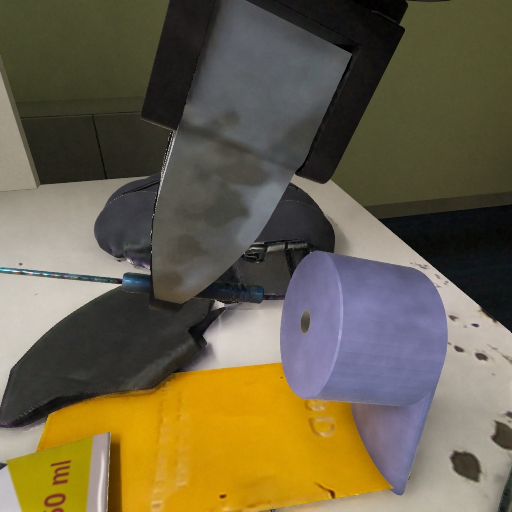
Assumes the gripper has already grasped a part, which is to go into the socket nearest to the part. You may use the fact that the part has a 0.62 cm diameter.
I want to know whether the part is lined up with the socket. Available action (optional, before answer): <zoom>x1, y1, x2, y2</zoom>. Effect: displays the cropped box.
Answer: <zoom>200, 210, 360, 370</zoom>
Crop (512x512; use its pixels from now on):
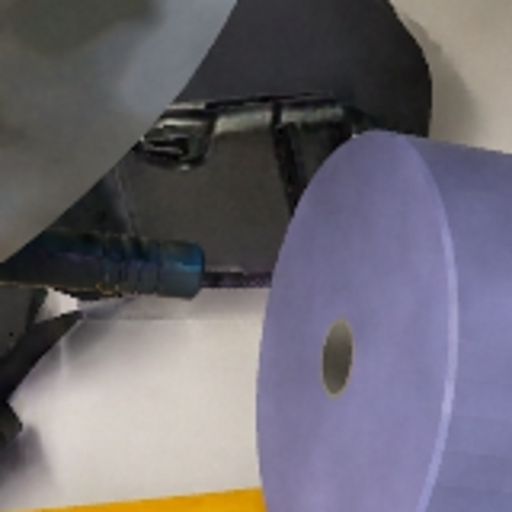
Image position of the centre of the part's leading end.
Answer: [197, 271]
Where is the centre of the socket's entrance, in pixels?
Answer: [336, 357]
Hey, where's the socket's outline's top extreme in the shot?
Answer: [340, 322]
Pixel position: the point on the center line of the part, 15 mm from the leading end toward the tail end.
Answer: [58, 258]
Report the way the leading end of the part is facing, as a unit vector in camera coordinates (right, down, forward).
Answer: [0.96, 0.12, 0.25]
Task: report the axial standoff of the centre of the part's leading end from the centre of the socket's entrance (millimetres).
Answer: 15 mm
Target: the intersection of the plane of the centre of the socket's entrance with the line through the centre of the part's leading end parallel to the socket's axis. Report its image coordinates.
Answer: [331, 290]
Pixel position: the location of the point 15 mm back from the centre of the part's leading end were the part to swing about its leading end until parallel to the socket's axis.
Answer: [59, 251]
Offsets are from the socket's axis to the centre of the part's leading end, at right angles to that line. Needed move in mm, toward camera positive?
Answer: 4 mm
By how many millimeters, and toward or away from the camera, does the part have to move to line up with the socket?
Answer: 4 mm toward the camera.
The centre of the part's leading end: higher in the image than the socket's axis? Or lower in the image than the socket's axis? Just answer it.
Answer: Higher
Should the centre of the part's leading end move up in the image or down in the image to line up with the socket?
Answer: Down
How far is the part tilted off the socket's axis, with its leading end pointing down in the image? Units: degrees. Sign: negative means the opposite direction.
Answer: -3
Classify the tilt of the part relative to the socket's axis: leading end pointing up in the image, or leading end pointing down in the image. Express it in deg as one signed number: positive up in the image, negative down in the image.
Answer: 3
